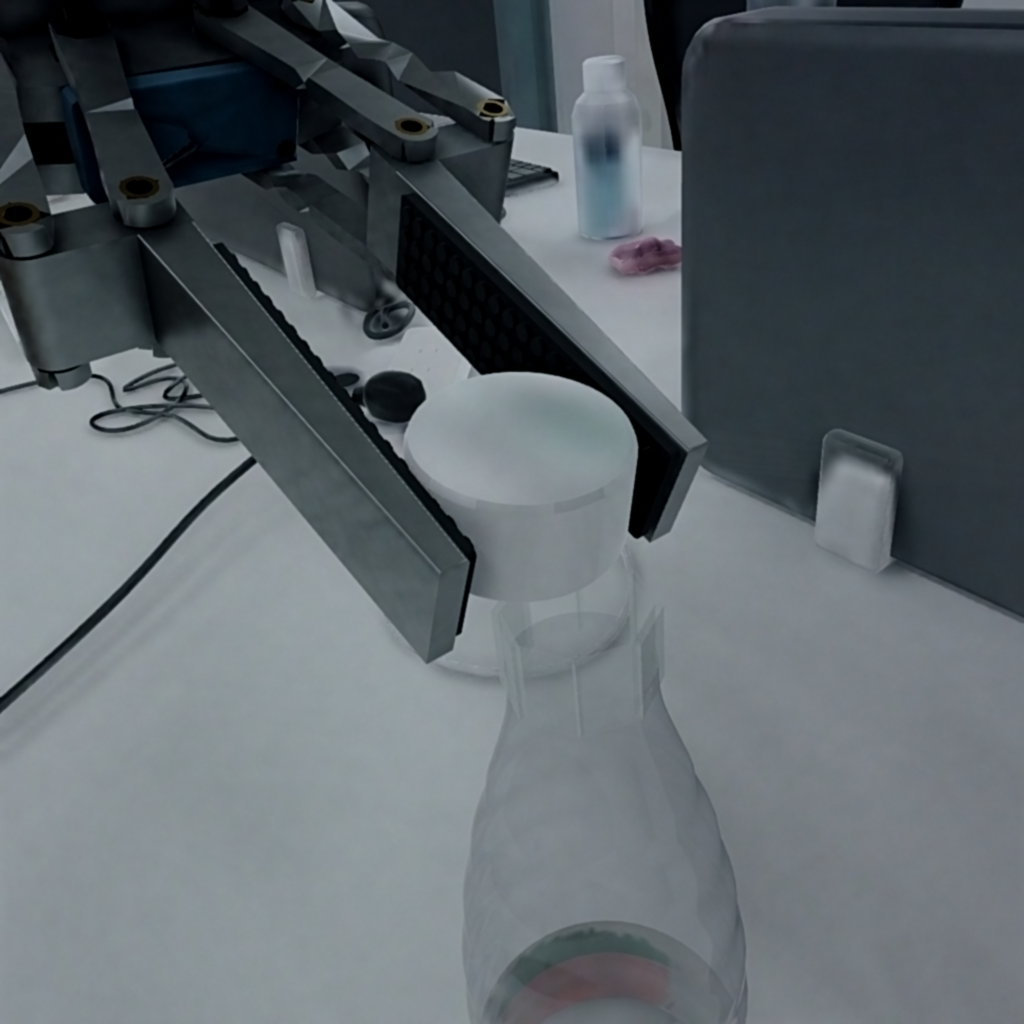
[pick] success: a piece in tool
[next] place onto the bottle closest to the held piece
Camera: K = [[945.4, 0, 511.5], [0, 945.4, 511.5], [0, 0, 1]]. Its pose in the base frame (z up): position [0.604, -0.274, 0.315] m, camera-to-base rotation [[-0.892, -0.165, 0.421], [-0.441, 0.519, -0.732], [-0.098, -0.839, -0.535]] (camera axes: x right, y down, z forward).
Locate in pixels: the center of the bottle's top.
(576, 607)

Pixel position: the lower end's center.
(517, 530)

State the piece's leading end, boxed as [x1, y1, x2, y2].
[411, 465, 623, 607]

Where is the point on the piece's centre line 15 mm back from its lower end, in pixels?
(520, 452)

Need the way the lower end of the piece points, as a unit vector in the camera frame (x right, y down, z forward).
[-0.02, 0.76, 0.65]

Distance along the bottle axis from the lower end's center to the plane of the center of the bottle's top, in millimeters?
15.9 mm

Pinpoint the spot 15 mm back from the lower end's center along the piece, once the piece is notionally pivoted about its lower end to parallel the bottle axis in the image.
(508, 444)

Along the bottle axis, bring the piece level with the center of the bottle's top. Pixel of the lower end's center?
(527, 611)

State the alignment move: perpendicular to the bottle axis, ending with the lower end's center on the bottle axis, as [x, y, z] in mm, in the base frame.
[-7.1, -3.6, 0.0]

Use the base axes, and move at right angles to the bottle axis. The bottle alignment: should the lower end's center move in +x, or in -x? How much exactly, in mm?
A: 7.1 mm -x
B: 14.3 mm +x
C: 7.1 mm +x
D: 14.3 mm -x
A

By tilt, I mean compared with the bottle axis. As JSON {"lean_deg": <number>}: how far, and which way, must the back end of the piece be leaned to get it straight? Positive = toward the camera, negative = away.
{"lean_deg": -8}

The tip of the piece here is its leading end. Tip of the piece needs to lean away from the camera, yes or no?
No

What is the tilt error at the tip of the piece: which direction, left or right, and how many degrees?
Left, 7°

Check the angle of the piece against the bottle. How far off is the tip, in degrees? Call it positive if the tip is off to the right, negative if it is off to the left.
-7°
